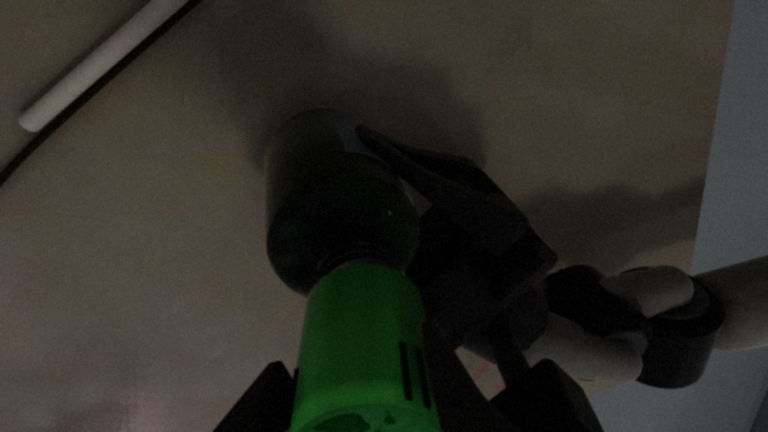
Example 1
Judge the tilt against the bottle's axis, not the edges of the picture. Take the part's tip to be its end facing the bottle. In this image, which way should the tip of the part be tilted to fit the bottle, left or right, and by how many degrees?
Left, 10 degrees

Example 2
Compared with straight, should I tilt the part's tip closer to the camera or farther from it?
Closer to the camera.

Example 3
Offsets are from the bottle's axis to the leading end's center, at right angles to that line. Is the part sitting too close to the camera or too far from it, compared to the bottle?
Too close
